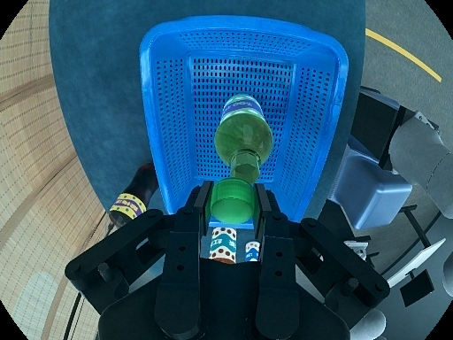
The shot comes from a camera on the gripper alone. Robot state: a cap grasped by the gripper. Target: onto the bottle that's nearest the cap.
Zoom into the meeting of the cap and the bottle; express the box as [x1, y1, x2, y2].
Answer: [190, 140, 290, 240]
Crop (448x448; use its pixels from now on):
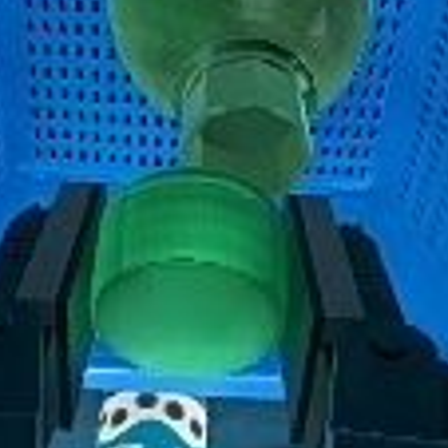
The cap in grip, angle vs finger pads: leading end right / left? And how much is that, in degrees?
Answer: Right, 1°
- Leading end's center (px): (193, 237)
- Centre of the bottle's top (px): (247, 154)
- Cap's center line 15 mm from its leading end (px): (188, 308)
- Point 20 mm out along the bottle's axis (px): (249, 225)
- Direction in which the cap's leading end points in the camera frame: [0.07, -0.62, 0.78]
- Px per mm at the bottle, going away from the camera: 4.3
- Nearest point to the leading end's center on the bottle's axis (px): (250, 241)
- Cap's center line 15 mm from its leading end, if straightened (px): (189, 304)
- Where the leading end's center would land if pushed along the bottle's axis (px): (197, 150)
